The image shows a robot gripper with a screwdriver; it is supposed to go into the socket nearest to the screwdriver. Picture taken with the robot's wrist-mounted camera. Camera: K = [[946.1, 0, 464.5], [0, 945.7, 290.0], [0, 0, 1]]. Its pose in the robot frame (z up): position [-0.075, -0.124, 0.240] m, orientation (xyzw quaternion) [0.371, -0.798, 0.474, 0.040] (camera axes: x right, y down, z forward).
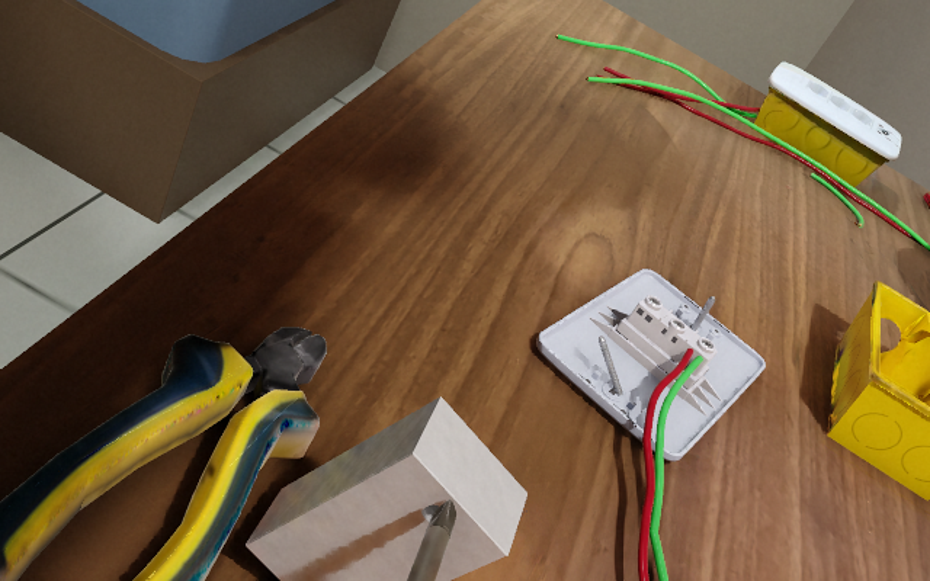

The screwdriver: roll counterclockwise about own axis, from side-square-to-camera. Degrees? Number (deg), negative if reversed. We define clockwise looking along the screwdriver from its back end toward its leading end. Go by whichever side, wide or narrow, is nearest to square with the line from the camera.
-32

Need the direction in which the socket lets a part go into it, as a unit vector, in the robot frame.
[0.35, -0.94, 0.00]

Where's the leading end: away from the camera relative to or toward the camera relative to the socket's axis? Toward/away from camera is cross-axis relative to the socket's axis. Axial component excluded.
toward

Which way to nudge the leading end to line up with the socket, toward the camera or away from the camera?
away

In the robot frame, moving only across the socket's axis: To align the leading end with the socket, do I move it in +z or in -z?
-z

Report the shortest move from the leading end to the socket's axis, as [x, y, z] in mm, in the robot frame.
[1.0, 0.4, -8.1]

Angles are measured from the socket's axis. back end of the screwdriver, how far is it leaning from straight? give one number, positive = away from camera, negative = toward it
-10°

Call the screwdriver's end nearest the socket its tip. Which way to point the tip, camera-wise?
Toward the camera.

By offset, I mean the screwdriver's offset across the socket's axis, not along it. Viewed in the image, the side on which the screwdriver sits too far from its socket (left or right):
Right

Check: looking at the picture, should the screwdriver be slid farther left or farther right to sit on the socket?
Farther left

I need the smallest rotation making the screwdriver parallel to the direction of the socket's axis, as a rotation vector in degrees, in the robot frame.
[-9, -3, 0]

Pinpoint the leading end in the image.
(450, 500)

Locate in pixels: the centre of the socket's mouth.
(434, 515)

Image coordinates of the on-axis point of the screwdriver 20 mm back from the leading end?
(432, 549)

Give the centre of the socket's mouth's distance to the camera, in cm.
24.8 cm

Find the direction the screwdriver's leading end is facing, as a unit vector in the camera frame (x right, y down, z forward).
[0.19, -0.35, 0.92]

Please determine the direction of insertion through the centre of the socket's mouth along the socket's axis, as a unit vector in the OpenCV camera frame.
[0.27, -0.48, 0.84]

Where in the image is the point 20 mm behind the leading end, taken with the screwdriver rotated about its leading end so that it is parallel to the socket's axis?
(426, 558)

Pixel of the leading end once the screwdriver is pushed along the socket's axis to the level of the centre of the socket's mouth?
(451, 498)
